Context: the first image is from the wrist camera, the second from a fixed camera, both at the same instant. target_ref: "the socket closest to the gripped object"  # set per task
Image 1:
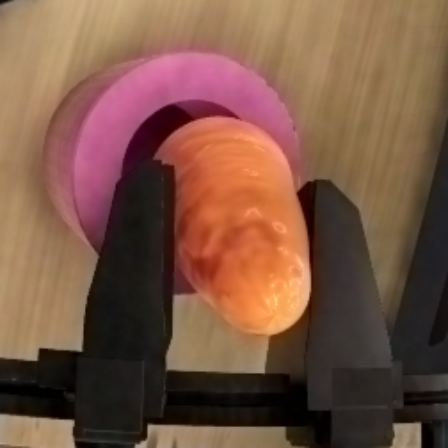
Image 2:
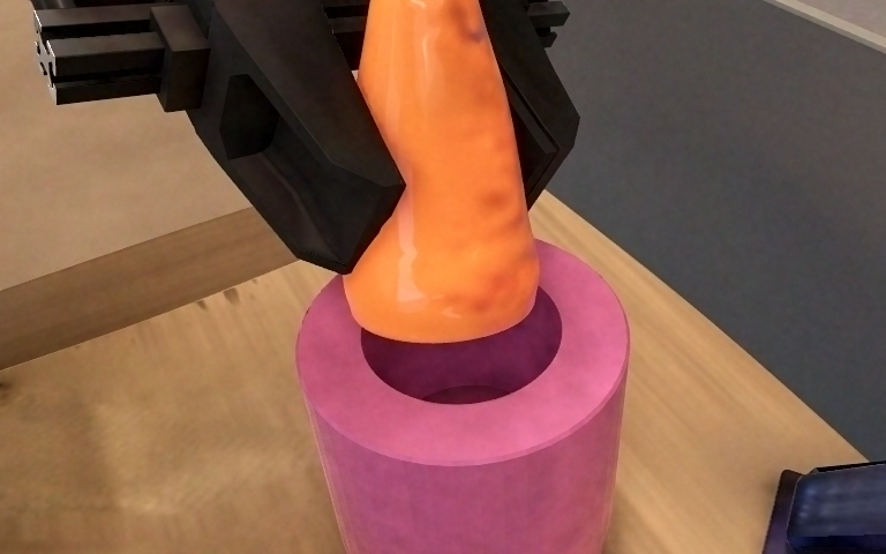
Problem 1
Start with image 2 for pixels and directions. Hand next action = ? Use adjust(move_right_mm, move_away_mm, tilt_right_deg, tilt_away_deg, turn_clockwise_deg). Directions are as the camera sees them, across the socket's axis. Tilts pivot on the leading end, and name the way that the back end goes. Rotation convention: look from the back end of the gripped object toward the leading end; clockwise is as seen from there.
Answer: adjust(2.7, 1.2, -1, -19, 0)

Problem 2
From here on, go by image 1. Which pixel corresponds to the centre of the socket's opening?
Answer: (194, 175)

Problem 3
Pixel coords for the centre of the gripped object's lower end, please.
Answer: (214, 180)

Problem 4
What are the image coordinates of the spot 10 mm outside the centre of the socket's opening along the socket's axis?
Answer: (209, 179)

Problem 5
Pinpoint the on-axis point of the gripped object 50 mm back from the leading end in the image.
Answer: (262, 287)

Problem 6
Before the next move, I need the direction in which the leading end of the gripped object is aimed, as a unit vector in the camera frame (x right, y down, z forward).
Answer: [-0.24, -0.37, 0.90]

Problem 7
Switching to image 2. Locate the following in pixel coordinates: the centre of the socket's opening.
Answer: (460, 327)

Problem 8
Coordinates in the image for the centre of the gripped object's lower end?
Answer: (443, 309)

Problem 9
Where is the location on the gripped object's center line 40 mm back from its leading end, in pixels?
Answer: (428, 72)

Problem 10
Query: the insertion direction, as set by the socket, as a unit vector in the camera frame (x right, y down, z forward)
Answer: [0.07, 0.76, 0.64]

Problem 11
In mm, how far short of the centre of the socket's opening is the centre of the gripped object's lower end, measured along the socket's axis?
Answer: 6 mm

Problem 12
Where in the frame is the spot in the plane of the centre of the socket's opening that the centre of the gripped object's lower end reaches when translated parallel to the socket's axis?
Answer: (445, 333)

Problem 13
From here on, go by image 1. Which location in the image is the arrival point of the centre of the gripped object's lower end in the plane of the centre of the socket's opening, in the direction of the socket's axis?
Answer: (205, 177)

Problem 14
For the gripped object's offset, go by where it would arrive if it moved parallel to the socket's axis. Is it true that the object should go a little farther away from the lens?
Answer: No

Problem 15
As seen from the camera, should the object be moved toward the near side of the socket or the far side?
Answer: near

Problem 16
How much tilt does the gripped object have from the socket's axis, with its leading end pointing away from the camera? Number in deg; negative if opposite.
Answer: 8

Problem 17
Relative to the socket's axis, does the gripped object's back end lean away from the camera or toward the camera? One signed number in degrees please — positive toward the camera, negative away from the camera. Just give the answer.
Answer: 8
